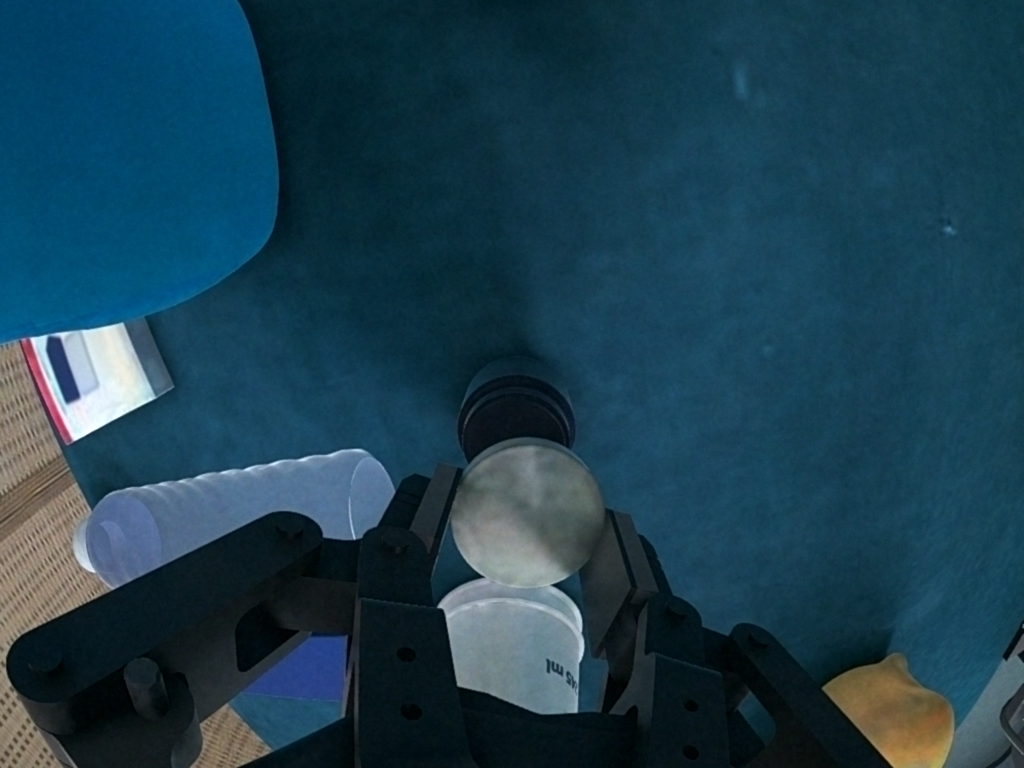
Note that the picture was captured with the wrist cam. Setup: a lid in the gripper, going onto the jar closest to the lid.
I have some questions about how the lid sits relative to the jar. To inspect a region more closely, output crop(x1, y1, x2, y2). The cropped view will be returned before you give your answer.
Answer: crop(350, 300, 670, 620)
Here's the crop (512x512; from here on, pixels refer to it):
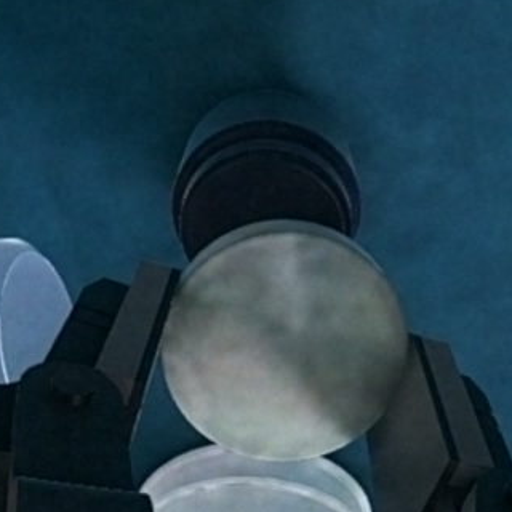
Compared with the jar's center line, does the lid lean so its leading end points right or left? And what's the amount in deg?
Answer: Left, 2.2°
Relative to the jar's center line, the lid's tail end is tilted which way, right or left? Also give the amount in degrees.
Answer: Right, 2.2°
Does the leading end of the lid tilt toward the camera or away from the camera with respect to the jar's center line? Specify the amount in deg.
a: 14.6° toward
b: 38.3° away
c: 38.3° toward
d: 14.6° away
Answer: d
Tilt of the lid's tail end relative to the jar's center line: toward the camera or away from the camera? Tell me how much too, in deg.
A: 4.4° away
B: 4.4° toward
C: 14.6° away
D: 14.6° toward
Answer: D
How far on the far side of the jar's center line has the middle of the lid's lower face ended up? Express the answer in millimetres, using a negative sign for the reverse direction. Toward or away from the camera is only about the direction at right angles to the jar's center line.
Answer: +6
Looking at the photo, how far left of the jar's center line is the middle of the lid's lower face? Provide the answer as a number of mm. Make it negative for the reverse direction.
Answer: -3
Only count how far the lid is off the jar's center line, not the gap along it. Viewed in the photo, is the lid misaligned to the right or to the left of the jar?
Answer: Right
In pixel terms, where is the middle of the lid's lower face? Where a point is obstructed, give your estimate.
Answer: (282, 332)
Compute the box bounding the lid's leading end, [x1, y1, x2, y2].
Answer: [166, 219, 397, 435]
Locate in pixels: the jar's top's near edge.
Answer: (265, 153)
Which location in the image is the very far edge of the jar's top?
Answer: (265, 308)
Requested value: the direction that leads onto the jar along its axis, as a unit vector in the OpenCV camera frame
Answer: [0.02, -0.33, 0.94]
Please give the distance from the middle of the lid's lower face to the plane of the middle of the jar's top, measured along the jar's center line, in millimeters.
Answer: 26 mm
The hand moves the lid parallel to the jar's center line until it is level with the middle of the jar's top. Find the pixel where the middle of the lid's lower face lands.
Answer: (282, 260)
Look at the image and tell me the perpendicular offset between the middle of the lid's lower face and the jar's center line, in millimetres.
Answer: 7 mm
